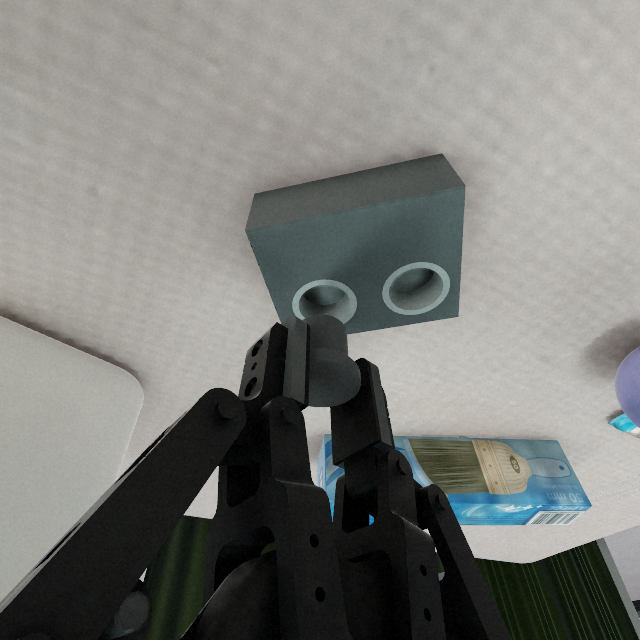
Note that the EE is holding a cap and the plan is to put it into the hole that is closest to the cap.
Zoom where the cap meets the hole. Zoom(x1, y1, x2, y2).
zoom(250, 240, 420, 410)
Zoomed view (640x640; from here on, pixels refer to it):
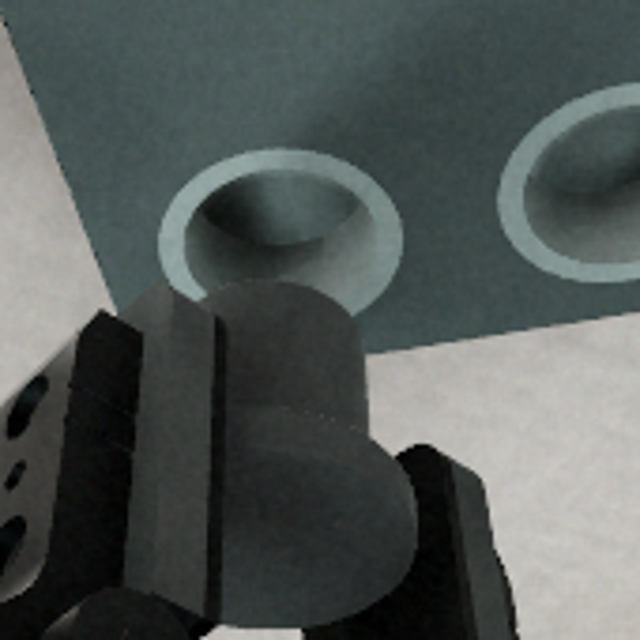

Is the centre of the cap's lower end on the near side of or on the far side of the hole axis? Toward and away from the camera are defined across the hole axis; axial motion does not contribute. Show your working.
Leading end at (268, 342), hole at (280, 247)
Gap along the axis ≈ 18.0 mm
Pushed straight in, it lands at (266, 237)
Its miss has a component of 10.6 px to the near side
Scale that way ≈ 6.34 px/mm
Offset = 10.6 / 6.34 = 1.7 mm
So: near side

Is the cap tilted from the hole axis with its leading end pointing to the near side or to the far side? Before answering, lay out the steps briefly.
If it were straight, the cap would be seen about 44° from end-on
It's seen about 47° from end-on
Its back end leans 47 - 44 = 3° to the far side, so its leading end points to the near side
So: near side

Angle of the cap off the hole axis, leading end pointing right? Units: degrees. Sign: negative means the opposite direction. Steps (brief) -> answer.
Leading end at (268, 342)
20 mm back along its center line: (262, 487)
If it were straight, that would be at (272, 481)
The difference has a component of 10.1 px left
At about 9.97 px/mm, that's 10.1 / 9.97 = 1.0 mm
Its back end leans asin(1.0 / 20) = 3° that way, so its leading end points right
So: +3

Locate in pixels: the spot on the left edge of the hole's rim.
(183, 250)

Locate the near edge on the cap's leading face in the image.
(266, 273)

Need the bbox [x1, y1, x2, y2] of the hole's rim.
[183, 169, 378, 318]

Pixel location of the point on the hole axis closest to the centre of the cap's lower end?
(284, 352)
